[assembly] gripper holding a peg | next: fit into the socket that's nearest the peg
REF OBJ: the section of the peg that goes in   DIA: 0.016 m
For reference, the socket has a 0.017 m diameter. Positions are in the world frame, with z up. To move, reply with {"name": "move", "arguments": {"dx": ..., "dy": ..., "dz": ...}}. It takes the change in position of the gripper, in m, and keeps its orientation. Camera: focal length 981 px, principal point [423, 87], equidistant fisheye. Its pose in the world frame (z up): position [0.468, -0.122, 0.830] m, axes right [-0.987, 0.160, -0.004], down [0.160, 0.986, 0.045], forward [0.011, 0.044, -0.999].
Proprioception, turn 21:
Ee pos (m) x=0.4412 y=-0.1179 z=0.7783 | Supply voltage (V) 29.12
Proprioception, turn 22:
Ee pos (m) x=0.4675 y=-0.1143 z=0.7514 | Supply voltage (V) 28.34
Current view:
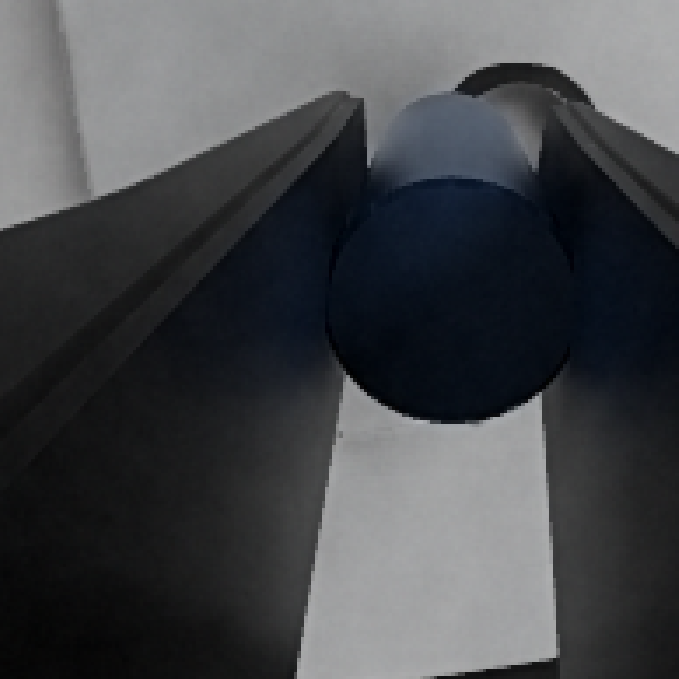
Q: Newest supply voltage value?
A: 28.34 V
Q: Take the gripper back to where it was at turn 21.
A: {"name": "move", "arguments": {"dx": -0.0263, "dy": -0.0036, "dz": 0.0269}}
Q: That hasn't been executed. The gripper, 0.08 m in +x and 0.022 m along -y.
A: {"name": "move", "arguments": {"dx": 0.0800, "dy": -0.0220, "dz": 0.0000}}
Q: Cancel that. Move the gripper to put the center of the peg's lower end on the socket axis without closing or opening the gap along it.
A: {"name": "move", "arguments": {"dx": -0.0089, "dy": 0.0015, "dz": 0.0000}}
